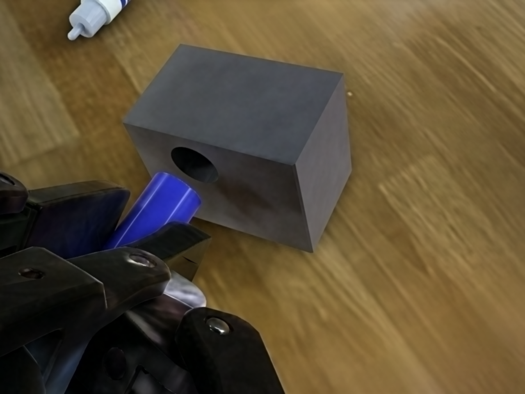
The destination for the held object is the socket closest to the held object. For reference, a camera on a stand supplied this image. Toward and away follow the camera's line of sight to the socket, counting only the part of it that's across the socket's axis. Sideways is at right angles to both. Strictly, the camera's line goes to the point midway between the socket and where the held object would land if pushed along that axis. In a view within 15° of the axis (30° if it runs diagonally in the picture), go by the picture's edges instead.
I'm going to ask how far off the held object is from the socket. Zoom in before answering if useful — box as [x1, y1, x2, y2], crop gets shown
[90, 100, 240, 250]
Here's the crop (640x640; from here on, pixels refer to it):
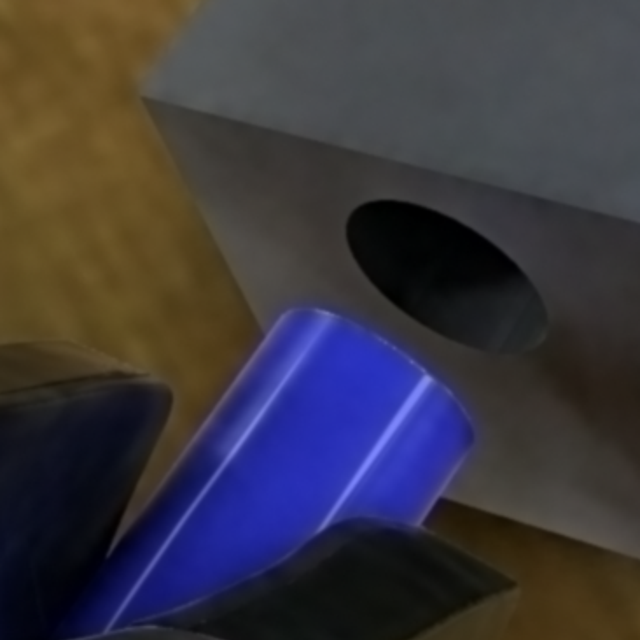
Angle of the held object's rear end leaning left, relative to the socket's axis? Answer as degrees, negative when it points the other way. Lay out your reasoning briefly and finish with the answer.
Leading end at [378, 379]
10 mm back along its center line: [291, 505]
If it were straight, that would be at [298, 503]
The difference has a component of 5.4 px left
At about 16.42 px/mm, that's 5.4 / 16.42 = 0.3 mm
Its rear end leans asin(0.3 / 10) = 2° that way, so its leading end points right
Answer: 2
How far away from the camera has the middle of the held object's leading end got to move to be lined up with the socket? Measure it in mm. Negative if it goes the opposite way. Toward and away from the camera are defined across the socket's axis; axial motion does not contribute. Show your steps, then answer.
Leading end at [378, 379], socket at [446, 279]
Gap along the axis ≈ 10.5 mm
Pushed straight in, it lands at [457, 256]
Its miss has a component of 24.9 px towards the camera
Scale that way ≈ 7.2 px/mm
Offset = 24.9 / 7.2 = 3.5 mm
Answer: 3.5
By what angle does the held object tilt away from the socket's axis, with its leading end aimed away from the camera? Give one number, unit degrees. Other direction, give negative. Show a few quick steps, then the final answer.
Leading end at [378, 379]
10 mm back along its center line: [291, 505]
If it were straight, that would be at [298, 503]
The difference has a component of 6.9 px away from the camera
At about 6.11 px/mm, that's 6.9 / 6.11 = 1.1 mm
Its rear end leans asin(1.1 / 10) = 6° that way, so its leading end points towards the camera
Answer: -6
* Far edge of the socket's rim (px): [418, 322]
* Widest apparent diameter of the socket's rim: 230 px
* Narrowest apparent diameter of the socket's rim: 107 px
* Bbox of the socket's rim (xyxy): [346, 200, 547, 353]
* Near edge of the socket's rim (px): [476, 232]
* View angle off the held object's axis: 71 deg
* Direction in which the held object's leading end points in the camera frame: [0.49, -0.78, 0.38]
